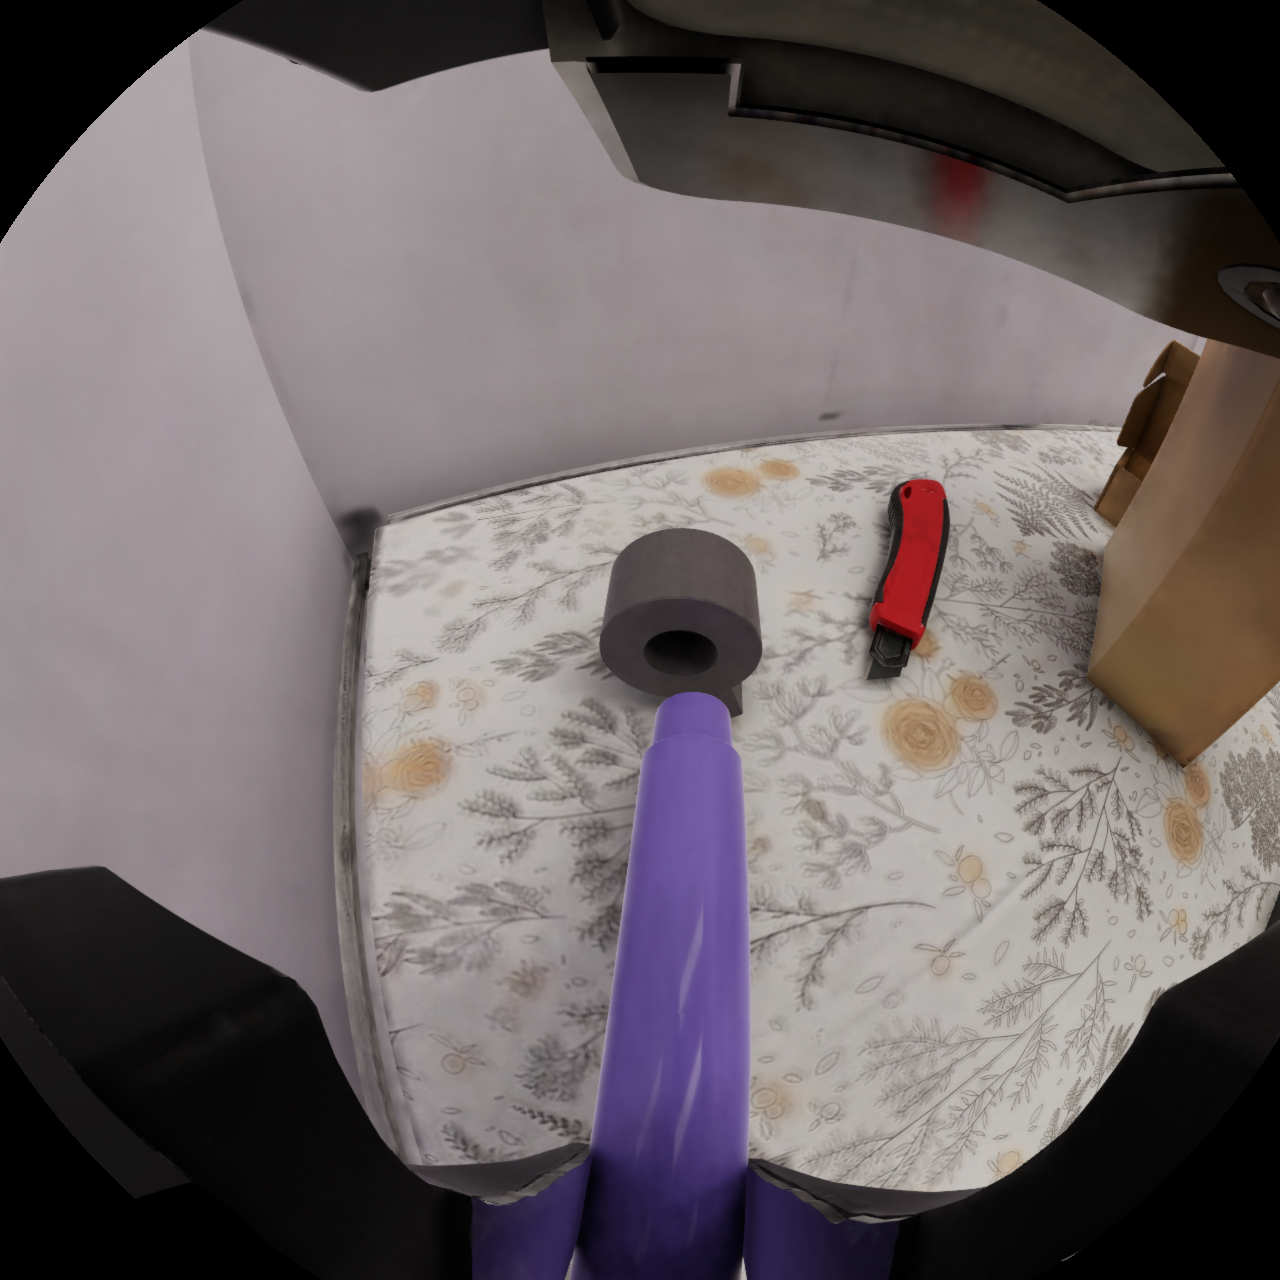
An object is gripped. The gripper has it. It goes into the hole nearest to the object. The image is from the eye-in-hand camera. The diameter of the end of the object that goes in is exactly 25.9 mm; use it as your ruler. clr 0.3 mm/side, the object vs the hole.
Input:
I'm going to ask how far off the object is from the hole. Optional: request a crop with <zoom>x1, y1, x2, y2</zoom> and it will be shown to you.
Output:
<zoom>390, 560, 910, 1080</zoom>
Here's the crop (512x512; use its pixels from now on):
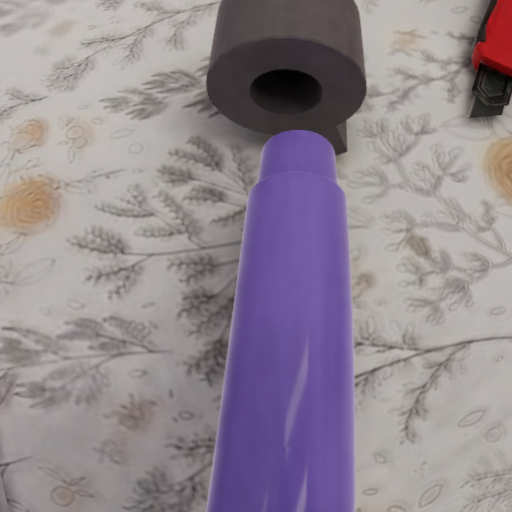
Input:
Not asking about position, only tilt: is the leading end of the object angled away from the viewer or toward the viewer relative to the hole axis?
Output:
Away
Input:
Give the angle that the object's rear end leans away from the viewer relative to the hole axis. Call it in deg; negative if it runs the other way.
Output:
-11
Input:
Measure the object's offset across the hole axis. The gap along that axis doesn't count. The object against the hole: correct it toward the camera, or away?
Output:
toward the camera
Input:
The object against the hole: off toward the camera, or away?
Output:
away
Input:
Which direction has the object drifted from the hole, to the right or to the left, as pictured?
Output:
It has drifted to the right.
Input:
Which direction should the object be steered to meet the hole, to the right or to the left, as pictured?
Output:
It should be steered to the left.
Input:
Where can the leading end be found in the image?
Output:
[298, 153]
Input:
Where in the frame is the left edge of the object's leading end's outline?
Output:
[261, 152]
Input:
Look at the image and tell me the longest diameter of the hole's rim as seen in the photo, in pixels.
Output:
73 px
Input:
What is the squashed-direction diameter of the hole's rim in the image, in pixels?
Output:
45 px
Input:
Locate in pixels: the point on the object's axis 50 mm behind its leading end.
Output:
[293, 287]
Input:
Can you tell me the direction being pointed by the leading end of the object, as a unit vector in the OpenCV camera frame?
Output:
[0.09, -0.64, 0.76]
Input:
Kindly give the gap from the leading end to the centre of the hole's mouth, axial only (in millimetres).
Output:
24.5 mm
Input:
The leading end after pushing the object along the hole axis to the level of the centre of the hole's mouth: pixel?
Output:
[299, 95]
